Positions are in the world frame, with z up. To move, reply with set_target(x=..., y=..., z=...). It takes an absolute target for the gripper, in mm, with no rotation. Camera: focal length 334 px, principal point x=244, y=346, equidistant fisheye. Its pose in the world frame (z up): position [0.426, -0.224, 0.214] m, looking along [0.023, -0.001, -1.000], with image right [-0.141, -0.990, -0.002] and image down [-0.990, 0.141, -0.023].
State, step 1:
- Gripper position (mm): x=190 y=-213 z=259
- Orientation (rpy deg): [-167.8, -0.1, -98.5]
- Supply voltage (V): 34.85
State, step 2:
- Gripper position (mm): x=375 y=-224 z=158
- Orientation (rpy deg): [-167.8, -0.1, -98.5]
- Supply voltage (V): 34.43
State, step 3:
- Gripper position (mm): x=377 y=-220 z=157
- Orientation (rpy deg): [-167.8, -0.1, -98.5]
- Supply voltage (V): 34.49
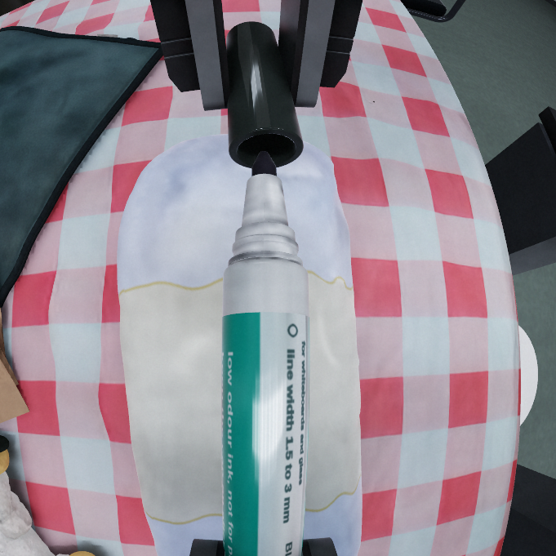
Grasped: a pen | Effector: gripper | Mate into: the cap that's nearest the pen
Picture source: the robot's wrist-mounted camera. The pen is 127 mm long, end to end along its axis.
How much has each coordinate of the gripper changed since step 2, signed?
x=2 y=4 z=-1
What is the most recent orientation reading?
[-167.8, -0.1, -98.5]
